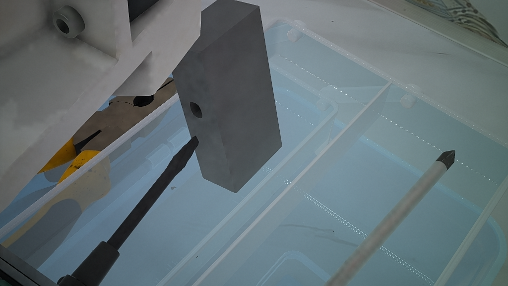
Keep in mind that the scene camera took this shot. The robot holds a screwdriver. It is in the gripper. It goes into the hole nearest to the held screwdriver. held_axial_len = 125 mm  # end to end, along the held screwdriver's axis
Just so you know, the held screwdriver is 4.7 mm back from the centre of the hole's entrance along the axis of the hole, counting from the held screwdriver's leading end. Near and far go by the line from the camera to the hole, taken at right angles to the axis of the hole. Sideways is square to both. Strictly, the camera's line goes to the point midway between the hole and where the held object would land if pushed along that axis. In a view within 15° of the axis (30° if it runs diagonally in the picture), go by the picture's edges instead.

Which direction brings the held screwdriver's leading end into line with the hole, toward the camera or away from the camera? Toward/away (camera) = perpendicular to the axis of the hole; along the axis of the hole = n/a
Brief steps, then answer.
Leading end at (197, 139), hole at (196, 110)
Gap along the axis ≈ 4.7 mm
Pushed straight in, it lands at (205, 131)
Its miss has a component of 6.9 px away from the camera
Scale that way ≈ 1.38 px/mm
Offset = 6.9 / 1.38 = 5.0 mm
So: toward
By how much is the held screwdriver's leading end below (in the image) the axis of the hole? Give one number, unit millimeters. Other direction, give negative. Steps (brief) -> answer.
Leading end at (197, 139), hole at (196, 110)
Gap along the axis ≈ 4.7 mm
Pushed straight in, it lands at (205, 131)
Its miss has a component of 22.1 px down in the image
Scale that way ≈ 2.79 px/mm
Offset = 22.1 / 2.79 = 7.9 mm
So: 7.9
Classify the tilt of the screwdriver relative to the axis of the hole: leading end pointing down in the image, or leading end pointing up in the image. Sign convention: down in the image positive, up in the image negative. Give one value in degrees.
-9
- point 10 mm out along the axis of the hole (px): (177, 126)
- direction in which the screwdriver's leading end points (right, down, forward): [0.53, -0.73, 0.44]
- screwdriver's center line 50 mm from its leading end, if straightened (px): (92, 232)
